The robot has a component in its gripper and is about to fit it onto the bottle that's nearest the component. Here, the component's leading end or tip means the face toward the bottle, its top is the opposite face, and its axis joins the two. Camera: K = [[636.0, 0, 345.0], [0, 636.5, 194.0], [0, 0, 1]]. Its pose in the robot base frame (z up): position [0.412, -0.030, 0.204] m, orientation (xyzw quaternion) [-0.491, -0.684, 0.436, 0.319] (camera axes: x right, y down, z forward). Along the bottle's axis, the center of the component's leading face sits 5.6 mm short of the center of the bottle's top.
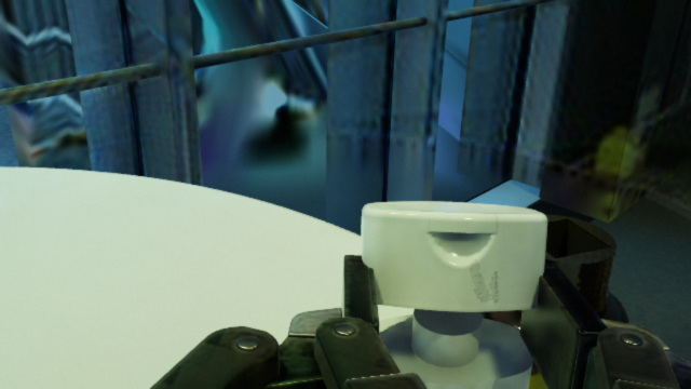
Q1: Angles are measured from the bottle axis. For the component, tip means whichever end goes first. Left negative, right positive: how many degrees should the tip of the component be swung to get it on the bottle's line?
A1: -2°
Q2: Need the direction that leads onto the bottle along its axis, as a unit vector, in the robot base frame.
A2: [0.00, 0.00, -1.00]
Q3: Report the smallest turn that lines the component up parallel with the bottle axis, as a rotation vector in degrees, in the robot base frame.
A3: [-5, 19, 0]
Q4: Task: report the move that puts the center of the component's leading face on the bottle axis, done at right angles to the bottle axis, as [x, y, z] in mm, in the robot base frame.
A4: [-0.3, 0.1, 0.0]
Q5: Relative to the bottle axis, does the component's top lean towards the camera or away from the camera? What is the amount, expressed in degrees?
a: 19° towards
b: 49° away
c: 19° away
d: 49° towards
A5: c
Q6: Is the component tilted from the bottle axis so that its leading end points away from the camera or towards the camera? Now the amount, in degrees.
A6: Towards, 19°
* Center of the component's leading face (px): [448, 296]
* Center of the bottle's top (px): [447, 313]
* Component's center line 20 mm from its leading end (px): [452, 220]
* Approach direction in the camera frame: [-0.01, 0.91, 0.42]
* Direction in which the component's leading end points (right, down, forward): [-0.03, 1.00, 0.09]
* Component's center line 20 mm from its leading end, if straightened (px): [454, 228]
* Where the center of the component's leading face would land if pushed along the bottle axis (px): [447, 314]
